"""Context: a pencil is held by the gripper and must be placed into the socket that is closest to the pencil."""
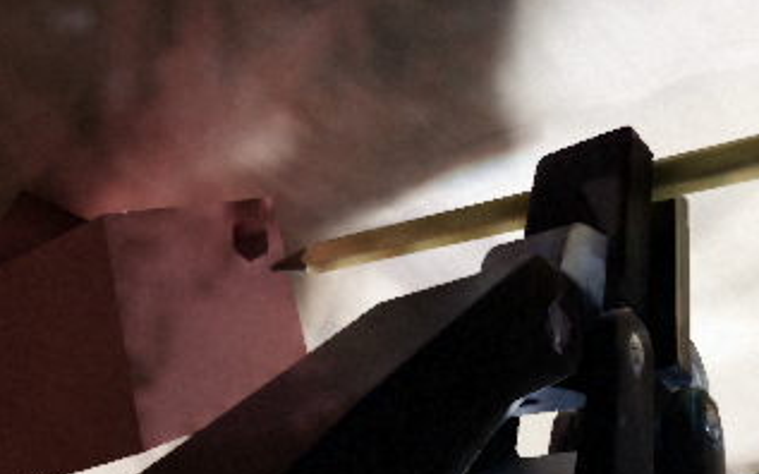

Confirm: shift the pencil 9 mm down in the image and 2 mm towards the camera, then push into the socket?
Not yet. That move goes the wrong way. Swing the pencil's back end 6° up in the image and 7° away from the camera, pivoting on its leading end. Move the pencil 9 mm up in the image and 2 mm towards the camera. Then guide it straight in.

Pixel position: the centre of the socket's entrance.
[250, 239]

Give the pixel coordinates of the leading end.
[272, 268]

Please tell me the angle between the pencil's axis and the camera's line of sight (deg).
38°

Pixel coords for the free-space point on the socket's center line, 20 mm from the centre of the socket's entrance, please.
[305, 215]

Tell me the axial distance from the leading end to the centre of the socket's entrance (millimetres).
2 mm

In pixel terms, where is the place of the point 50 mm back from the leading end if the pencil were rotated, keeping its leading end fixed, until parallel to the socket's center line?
[422, 206]
